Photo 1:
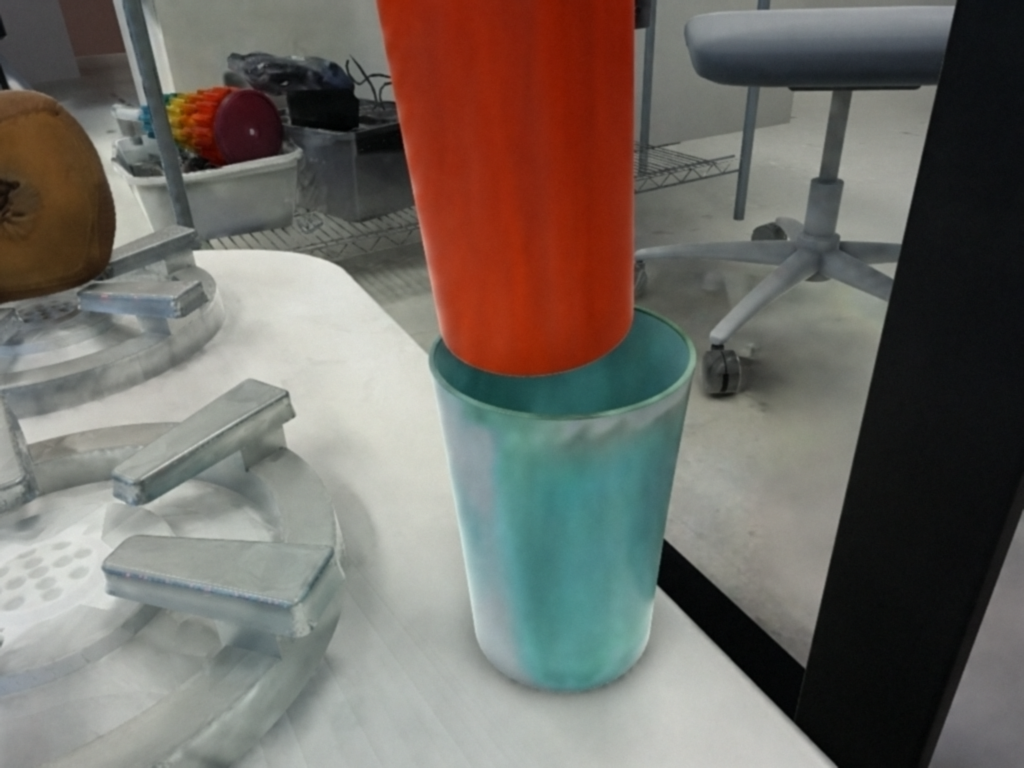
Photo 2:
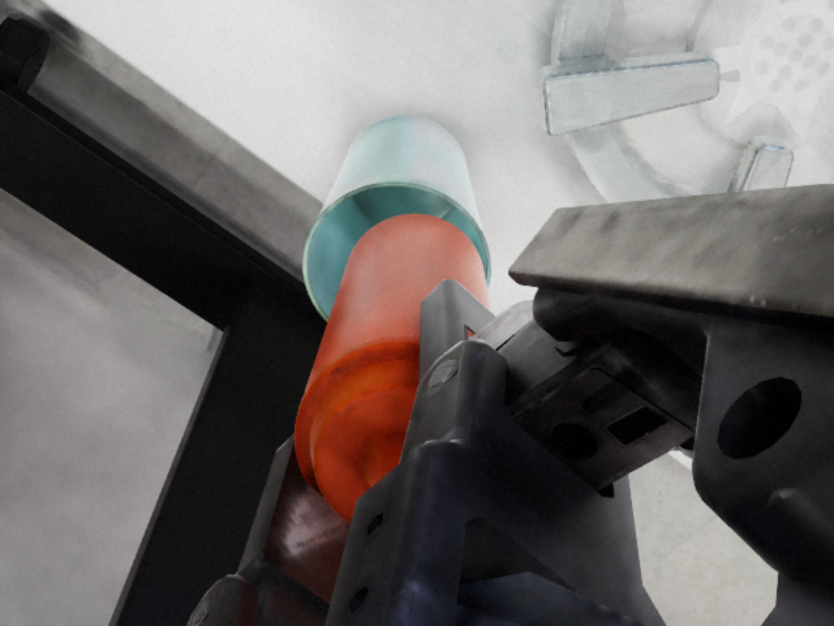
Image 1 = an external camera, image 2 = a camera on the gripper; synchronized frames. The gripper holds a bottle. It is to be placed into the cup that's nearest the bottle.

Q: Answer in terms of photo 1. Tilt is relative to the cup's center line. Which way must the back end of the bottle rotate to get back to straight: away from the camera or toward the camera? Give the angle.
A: Away from the camera, 9°

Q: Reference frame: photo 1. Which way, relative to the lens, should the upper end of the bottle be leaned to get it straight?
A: Away from the lens

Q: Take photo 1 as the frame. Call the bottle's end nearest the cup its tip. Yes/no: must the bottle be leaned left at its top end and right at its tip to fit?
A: no

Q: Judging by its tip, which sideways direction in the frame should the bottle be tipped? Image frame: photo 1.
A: Left

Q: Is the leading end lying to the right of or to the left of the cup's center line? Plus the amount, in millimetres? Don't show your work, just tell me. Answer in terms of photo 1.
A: 4.2 mm left

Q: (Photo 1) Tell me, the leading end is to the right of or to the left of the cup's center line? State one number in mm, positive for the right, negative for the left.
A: -4.2

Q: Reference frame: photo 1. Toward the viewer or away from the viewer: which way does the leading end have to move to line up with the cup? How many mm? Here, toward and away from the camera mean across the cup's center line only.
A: 1.8 mm toward
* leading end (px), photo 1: (536,320)
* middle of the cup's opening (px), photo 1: (560,347)
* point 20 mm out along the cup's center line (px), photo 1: (560,239)
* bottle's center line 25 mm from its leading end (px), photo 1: (523,187)
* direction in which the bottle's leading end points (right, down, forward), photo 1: [0.10, 0.78, 0.61]
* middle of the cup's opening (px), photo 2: (396,271)
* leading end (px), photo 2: (414,280)
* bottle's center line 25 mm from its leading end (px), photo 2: (412,315)
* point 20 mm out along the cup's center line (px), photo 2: (393,310)
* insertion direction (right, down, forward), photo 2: [0.02, -0.49, 0.87]
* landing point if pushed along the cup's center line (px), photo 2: (415,271)
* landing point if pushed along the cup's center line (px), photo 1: (536,343)

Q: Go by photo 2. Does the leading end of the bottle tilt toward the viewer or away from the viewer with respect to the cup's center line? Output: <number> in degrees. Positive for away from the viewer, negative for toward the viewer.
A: 9

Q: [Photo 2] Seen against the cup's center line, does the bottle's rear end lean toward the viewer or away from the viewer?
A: toward
